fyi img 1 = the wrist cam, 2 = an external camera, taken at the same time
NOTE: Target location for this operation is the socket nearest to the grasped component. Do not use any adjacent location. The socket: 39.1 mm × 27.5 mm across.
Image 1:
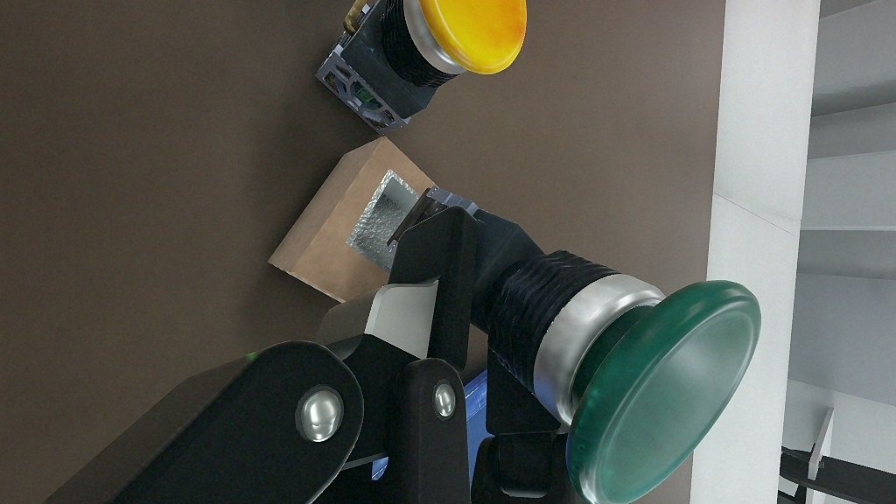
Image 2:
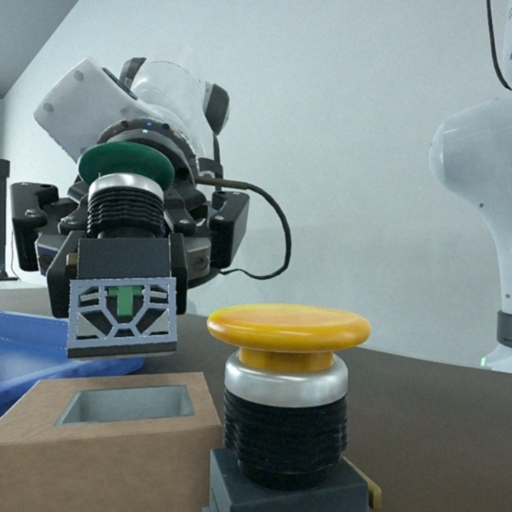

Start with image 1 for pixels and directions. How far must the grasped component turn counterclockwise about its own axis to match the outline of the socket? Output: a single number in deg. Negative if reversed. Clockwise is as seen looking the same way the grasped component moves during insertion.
-1
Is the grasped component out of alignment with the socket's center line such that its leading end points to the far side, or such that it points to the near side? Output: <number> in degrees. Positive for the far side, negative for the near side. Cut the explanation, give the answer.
7
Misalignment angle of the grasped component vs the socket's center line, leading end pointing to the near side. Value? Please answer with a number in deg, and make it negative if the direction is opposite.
-7
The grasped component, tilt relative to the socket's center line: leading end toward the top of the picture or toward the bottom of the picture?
up
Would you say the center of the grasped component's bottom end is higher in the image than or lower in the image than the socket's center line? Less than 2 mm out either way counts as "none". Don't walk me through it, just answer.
none
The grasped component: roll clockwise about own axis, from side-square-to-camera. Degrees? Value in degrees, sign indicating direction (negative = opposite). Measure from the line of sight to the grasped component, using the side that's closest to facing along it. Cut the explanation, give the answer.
3
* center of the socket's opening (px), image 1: (412, 239)
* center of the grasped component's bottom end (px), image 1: (442, 244)
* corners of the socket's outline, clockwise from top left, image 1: (392, 176), (461, 238), (430, 296), (350, 241)
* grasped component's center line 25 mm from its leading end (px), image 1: (482, 273)
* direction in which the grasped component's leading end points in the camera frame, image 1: [-0.46, -0.34, 0.82]
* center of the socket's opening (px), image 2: (131, 402)
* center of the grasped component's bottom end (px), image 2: (126, 356)
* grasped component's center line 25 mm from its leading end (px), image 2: (127, 289)
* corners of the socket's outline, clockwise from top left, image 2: (81, 391), (183, 385), (188, 414), (61, 423)
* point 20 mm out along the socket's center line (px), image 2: (132, 346)
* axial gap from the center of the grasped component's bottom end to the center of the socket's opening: 16.3 mm
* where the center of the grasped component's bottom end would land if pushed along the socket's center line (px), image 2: (124, 402)
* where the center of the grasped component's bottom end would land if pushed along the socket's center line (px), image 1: (416, 242)
